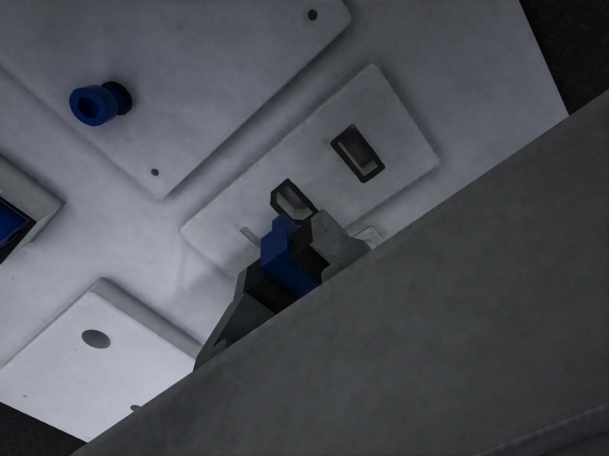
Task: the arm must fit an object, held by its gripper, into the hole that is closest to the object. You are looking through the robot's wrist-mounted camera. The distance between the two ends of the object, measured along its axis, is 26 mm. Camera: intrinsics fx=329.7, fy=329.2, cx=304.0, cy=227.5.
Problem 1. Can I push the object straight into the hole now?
Not yet. Swing the object's back end 9 degrees left and 3 degrees closer to the camera, pivoting on its leading end. Then slide it straight in.
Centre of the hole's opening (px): [292, 205]
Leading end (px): [289, 230]
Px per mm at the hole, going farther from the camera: 1.9
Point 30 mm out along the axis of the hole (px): [287, 242]
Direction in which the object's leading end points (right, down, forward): [-0.11, -0.58, 0.81]
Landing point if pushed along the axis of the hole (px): [293, 205]
